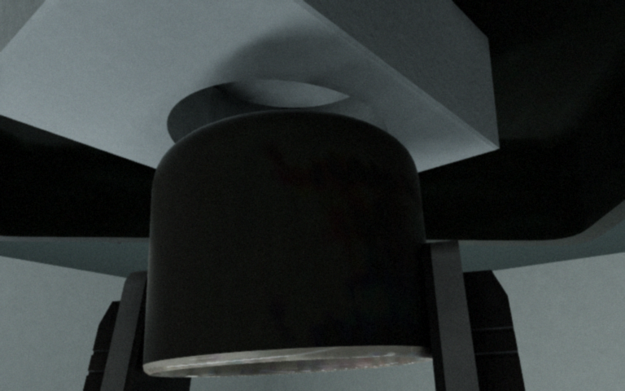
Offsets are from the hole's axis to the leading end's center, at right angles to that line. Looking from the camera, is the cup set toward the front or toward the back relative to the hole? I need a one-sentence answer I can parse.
It is set toward the front.
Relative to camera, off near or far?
Near
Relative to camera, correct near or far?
Far
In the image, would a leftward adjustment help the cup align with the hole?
Yes
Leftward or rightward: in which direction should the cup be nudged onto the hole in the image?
Leftward
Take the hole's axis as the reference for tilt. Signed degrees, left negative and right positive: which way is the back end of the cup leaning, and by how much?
+5°
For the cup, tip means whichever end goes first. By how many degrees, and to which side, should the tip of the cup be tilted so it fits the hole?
5° to the right
